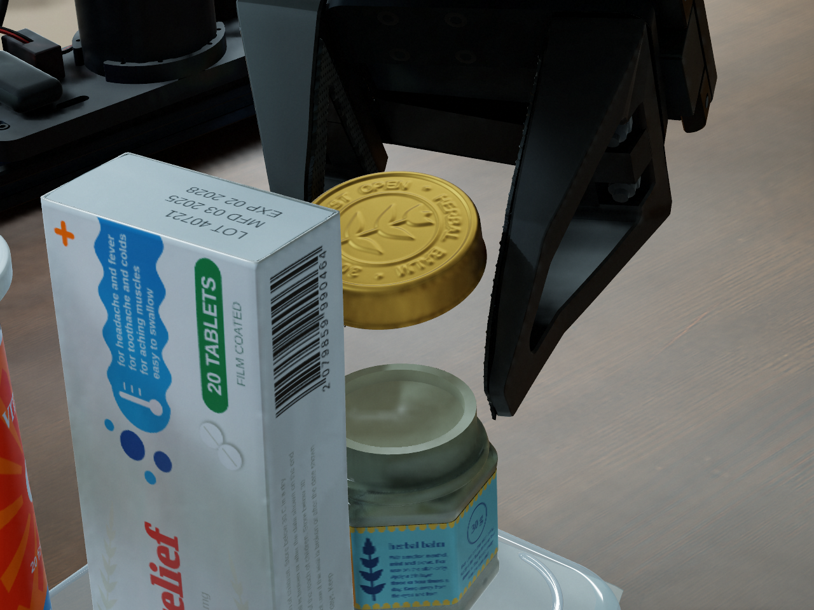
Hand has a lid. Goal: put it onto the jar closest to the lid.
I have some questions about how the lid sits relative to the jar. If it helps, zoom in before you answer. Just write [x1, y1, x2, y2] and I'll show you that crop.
[190, 110, 620, 540]
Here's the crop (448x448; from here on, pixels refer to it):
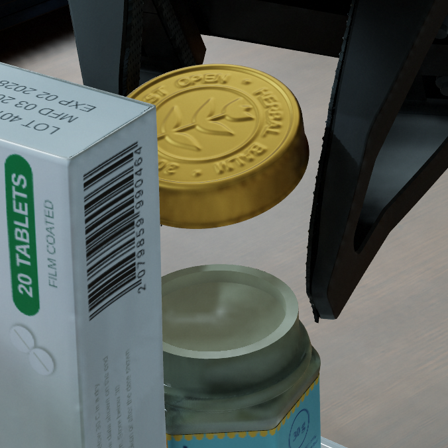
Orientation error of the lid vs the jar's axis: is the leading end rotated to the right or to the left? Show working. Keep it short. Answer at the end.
Leading end at (209, 162)
10 mm back along its center line: (203, 124)
If it were straight, that would be at (207, 118)
The difference has a component of 4.2 px to the left
At about 5.05 px/mm, that's 4.2 / 5.05 = 0.8 mm
Its tail end leans asin(0.8 / 10) = 5° that way, so its leading end points to the right
Answer: Right
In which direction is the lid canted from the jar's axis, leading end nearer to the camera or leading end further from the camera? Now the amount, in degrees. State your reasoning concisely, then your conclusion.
Leading end at (209, 162)
10 mm back along its center line: (203, 124)
If it were straight, that would be at (207, 118)
The difference has a component of 4.6 px nearer to the camera
At about 2.41 px/mm, that's 4.6 / 2.41 = 1.9 mm
Its tail end leans asin(1.9 / 10) = 11° that way, so its leading end points further from the camera
Answer: Further, 11°
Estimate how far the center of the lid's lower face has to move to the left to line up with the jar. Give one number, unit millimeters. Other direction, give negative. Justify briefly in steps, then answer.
Leading end at (209, 162), jar at (214, 309)
Gap along the axis ≈ 35.6 mm
Pushed straight on, it lands at (217, 308)
Its miss has a component of 3.6 px to the right
Scale that way ≈ 4.76 px/mm
Offset = 3.6 / 4.76 = 0.8 mm
Answer: 0.8
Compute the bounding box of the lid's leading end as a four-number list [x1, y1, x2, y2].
[110, 98, 308, 230]
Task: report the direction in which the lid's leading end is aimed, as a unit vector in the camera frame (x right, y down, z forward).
[0.12, 0.74, 0.67]
